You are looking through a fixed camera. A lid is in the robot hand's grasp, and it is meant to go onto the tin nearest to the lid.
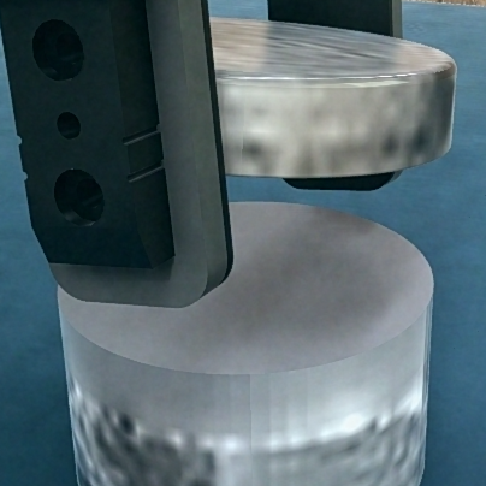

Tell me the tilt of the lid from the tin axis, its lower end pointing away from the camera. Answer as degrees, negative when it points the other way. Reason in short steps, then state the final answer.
Lower end at (241, 125)
10 mm back along its center line: (244, 57)
If it were straight, that would be at (239, 58)
The difference has a component of 2.5 px away from the camera
At about 1.9 px/mm, that's 2.5 / 1.9 = 1.3 mm
Its tail end leans asin(1.3 / 10) = 7° that way, so its lower end points toward the camera
Answer: -7
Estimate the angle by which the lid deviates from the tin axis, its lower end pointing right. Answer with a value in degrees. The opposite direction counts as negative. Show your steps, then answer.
Lower end at (241, 125)
10 mm back along its center line: (244, 57)
If it were straight, that would be at (239, 58)
The difference has a component of 5.6 px right
At about 7.0 px/mm, that's 5.6 / 7.0 = 0.8 mm
Its tail end leans asin(0.8 / 10) = 5° that way, so its lower end points left
Answer: -5
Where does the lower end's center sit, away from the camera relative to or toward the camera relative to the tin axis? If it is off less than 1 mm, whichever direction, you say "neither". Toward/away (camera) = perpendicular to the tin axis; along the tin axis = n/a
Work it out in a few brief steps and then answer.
Lower end at (241, 125), tin at (247, 274)
Gap along the axis ≈ 24.7 mm
Pushed straight on, it lands at (245, 275)
Its miss has a component of 1.0 px toward the camera
Scale that way ≈ 2.9 px/mm
Offset = 1.0 / 2.9 = 0.3 mm
Answer: neither
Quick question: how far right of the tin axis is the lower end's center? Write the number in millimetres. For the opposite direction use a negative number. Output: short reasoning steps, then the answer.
Lower end at (241, 125), tin at (247, 274)
Gap along the axis ≈ 24.7 mm
Pushed straight on, it lands at (245, 275)
Its miss has a component of 1.9 px left
Scale that way ≈ 6.4 px/mm
Offset = 1.9 / 6.4 = 0.3 mm
Answer: -0.3
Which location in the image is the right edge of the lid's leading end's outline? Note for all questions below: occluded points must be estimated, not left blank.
(447, 137)
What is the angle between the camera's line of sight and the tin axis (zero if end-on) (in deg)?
63
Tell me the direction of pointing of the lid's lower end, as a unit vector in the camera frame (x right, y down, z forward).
[-0.08, 0.95, 0.30]
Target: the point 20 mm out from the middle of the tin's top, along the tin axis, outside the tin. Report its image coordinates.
(244, 154)
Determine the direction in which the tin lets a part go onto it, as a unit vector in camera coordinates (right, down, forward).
[-0.01, 0.90, 0.43]
